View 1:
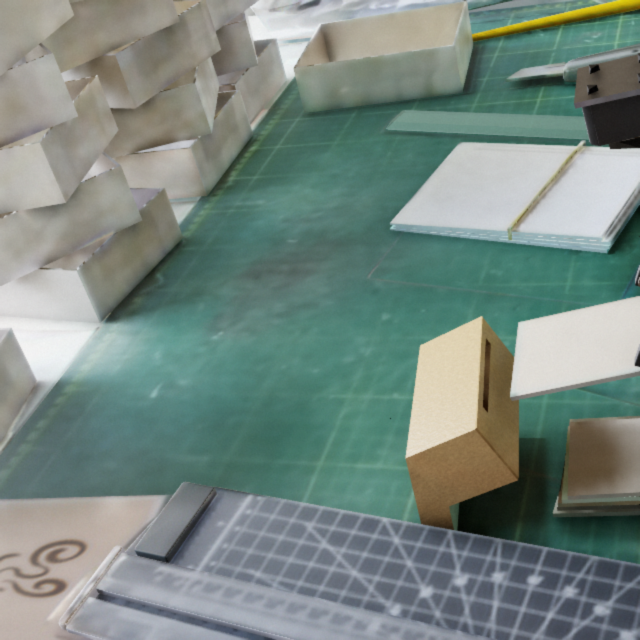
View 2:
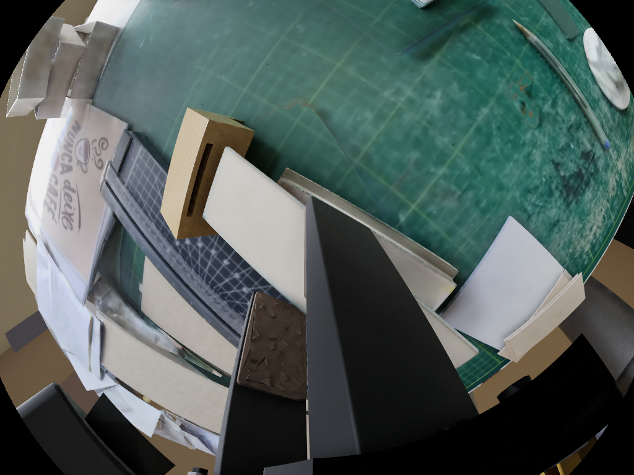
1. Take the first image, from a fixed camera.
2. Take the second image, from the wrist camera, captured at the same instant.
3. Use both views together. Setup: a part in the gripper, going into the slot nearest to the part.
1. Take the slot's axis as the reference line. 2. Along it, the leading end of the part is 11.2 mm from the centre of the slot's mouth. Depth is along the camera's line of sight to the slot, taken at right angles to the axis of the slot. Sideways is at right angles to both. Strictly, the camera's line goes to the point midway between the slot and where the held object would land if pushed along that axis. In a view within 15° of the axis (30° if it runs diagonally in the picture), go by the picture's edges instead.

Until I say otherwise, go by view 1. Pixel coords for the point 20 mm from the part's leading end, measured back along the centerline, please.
(560, 350)
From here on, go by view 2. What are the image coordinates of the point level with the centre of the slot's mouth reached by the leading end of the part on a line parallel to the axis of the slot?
(204, 174)
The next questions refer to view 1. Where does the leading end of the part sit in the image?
(513, 360)
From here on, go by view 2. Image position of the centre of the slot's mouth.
(197, 181)
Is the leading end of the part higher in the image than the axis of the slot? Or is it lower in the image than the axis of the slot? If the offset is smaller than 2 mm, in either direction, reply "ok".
Higher
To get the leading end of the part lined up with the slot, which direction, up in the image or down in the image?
Down
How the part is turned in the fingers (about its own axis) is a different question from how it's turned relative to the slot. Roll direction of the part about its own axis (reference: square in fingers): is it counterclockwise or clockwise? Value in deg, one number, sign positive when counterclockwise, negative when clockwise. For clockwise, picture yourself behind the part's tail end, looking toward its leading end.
7
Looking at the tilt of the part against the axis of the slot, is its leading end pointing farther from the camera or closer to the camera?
Closer
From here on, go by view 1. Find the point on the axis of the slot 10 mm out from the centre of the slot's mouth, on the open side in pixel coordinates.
(507, 364)
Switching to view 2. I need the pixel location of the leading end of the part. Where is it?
(213, 183)
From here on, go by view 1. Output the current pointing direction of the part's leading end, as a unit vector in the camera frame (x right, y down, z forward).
[-0.86, 0.22, 0.46]
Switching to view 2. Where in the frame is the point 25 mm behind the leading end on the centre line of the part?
(243, 211)
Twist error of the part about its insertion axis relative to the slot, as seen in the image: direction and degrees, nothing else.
counterclockwise 5°
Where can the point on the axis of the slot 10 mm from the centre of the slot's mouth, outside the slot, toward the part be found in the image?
(205, 190)
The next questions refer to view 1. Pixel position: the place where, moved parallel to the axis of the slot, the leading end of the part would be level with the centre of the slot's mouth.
(490, 371)
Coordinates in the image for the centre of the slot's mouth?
(486, 373)
